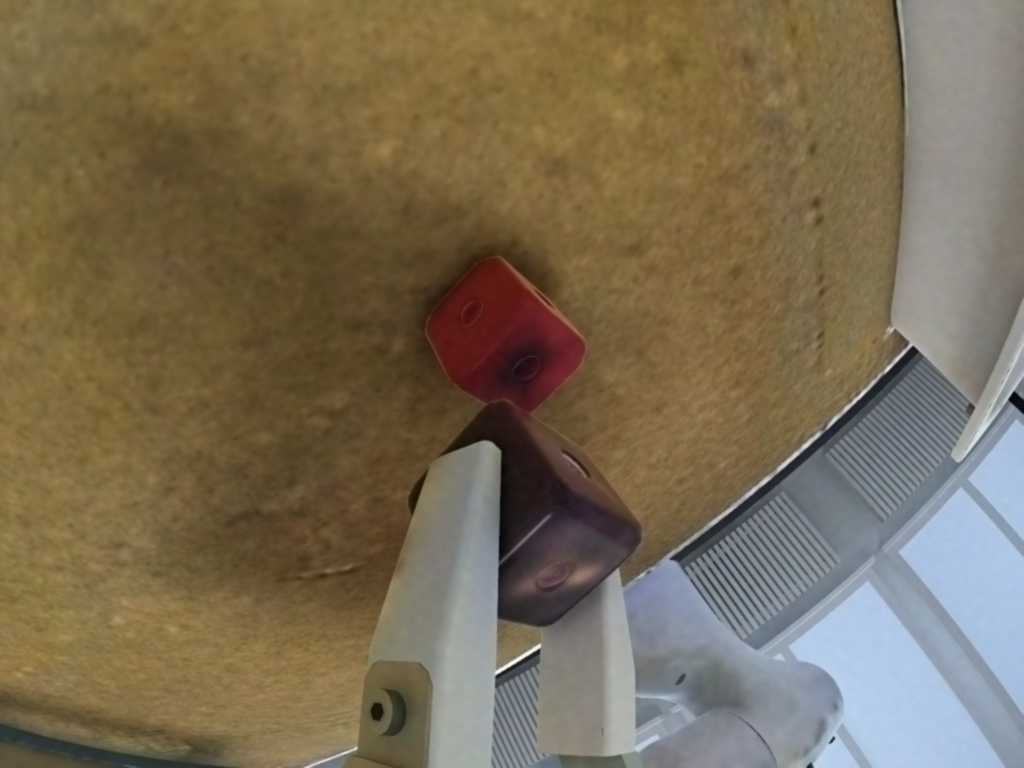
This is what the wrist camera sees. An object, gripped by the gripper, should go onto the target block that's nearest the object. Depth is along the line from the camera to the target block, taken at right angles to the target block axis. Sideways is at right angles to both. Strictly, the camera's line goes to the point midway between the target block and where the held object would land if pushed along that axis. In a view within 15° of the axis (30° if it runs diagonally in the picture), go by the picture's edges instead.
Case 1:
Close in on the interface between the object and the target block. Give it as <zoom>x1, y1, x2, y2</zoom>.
<zoom>260, 160, 750, 650</zoom>
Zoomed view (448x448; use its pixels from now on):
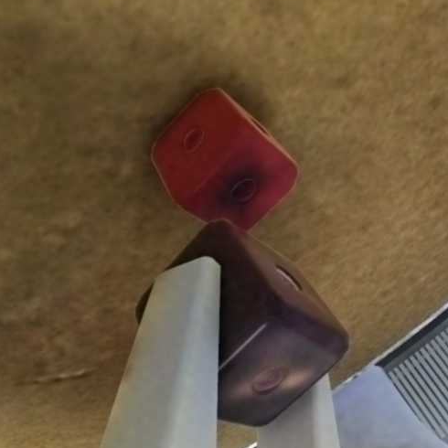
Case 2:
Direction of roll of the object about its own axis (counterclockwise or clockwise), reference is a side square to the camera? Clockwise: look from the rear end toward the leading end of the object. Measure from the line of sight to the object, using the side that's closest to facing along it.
Counterclockwise
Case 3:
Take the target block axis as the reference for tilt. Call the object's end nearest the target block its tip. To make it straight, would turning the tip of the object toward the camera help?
Yes
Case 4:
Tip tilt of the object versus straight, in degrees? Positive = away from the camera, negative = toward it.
+8°
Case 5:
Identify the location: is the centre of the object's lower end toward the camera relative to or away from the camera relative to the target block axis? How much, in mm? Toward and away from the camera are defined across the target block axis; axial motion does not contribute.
0.1 mm away
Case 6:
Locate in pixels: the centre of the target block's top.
(245, 191)
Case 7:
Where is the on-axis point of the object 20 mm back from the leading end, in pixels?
(243, 333)
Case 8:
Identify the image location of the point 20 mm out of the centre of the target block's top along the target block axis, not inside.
(275, 234)
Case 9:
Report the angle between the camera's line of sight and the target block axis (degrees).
47
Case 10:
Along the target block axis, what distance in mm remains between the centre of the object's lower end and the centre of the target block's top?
23.5 mm
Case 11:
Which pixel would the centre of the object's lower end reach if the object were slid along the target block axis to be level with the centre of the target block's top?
(186, 227)
